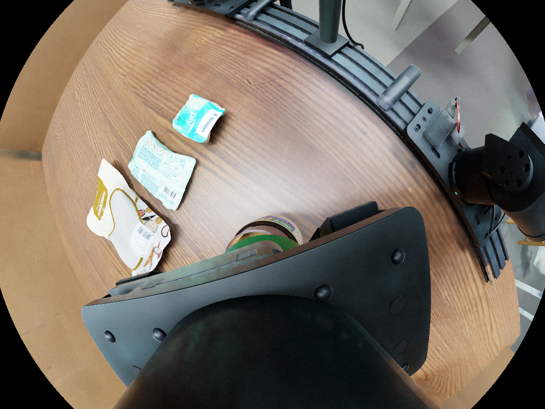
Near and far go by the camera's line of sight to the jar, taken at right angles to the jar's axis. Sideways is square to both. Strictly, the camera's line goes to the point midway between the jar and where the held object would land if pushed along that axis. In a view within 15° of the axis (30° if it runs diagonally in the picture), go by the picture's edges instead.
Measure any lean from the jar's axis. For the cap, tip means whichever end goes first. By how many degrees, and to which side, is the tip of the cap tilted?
22° to the left

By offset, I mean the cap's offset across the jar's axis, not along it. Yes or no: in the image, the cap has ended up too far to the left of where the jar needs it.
No

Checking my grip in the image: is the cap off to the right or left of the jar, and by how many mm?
Right, 10 mm
